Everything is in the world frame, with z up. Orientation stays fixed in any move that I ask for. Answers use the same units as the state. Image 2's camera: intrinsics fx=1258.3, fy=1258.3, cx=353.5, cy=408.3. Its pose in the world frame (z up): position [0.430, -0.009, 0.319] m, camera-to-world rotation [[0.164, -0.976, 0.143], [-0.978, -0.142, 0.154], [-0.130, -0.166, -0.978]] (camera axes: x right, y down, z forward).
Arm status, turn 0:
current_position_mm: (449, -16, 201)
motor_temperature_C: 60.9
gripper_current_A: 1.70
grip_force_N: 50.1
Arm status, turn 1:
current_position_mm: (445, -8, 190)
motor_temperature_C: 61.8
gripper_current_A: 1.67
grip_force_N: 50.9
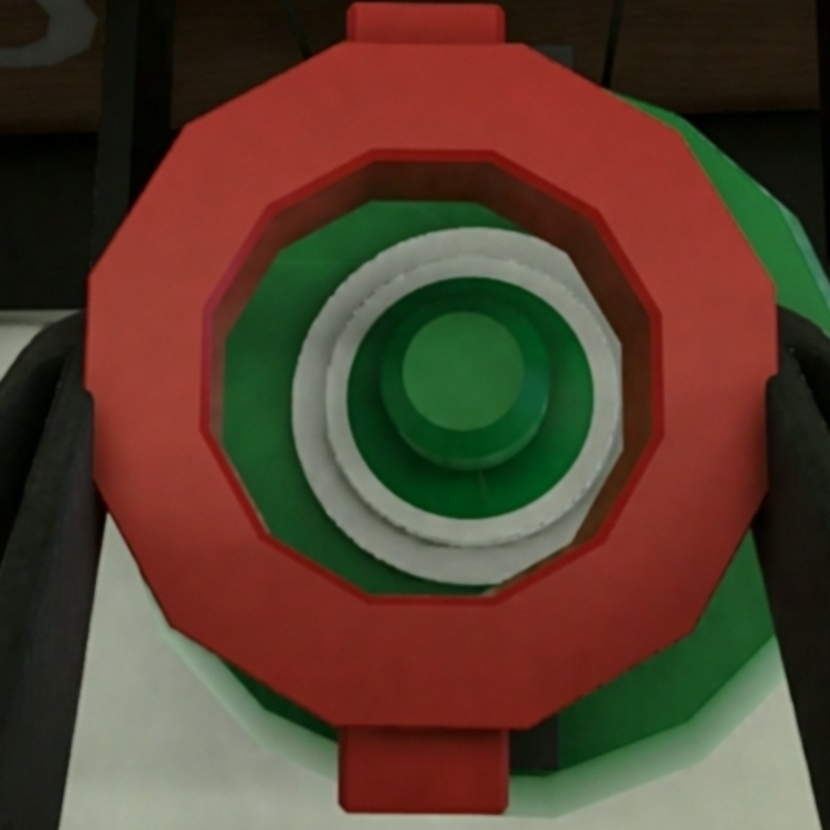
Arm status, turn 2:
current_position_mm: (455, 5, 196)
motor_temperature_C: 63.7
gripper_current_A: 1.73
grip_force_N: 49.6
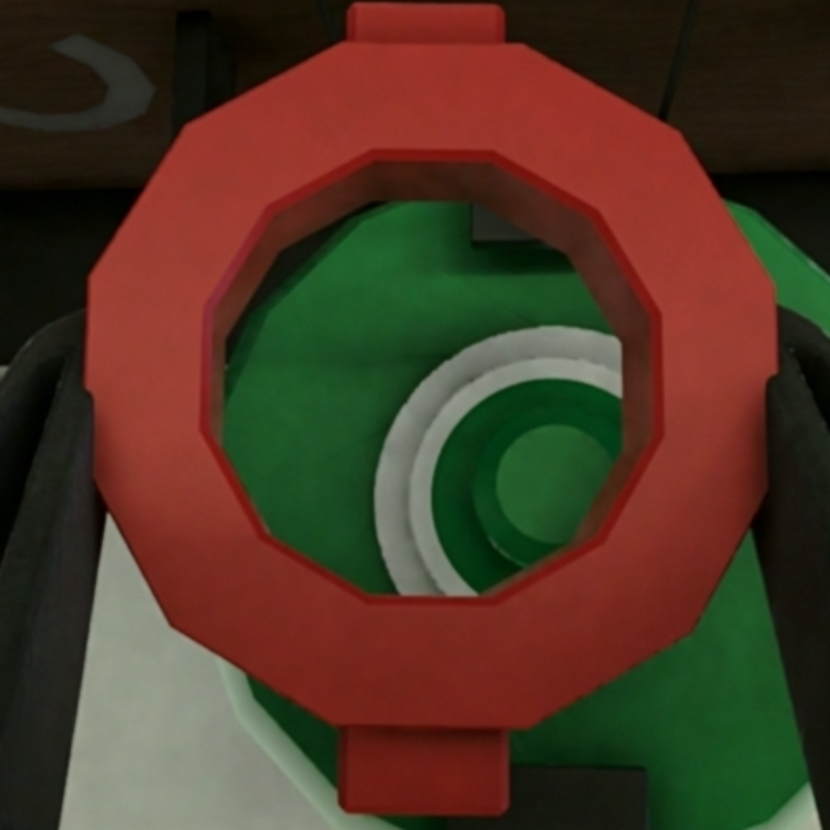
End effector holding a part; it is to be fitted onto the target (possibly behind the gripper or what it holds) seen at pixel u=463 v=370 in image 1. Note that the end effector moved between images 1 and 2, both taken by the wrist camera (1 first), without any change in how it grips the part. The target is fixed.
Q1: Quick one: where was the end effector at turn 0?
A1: (449, -16, 201)

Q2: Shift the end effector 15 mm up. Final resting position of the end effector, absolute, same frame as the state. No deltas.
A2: (455, 5, 211)
